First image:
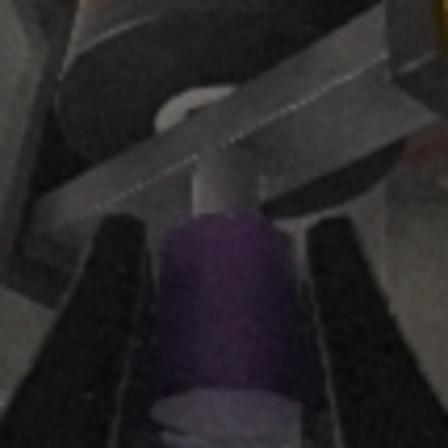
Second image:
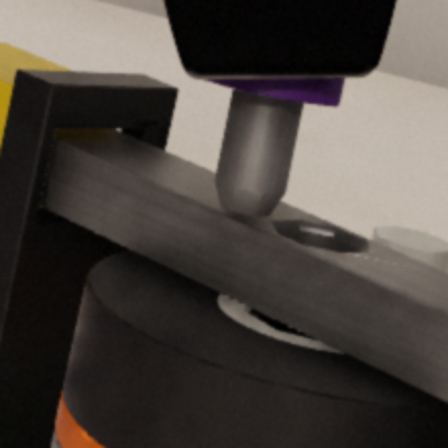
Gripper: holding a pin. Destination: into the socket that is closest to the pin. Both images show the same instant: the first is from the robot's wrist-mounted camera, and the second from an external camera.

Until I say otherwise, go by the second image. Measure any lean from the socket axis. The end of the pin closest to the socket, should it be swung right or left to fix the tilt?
It should be swung left.
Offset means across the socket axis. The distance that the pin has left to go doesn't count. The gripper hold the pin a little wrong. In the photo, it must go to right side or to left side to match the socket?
Right side
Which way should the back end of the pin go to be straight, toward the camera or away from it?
Toward the camera, by 5°.
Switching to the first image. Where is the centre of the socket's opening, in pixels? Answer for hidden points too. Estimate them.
[224, 185]
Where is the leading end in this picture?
[226, 154]
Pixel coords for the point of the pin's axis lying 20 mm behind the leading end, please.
[226, 289]
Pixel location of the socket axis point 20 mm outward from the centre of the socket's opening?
[211, 314]
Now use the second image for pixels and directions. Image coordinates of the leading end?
[245, 211]
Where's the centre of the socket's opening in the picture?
[320, 236]
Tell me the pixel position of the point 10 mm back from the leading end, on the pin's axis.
[262, 125]
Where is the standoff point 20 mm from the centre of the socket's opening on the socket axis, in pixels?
[361, 67]
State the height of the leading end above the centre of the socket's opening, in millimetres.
0.9 mm
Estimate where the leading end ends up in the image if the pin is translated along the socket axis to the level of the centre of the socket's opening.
[243, 219]
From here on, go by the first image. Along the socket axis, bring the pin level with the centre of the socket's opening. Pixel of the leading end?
[226, 149]
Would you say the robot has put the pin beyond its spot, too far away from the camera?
No
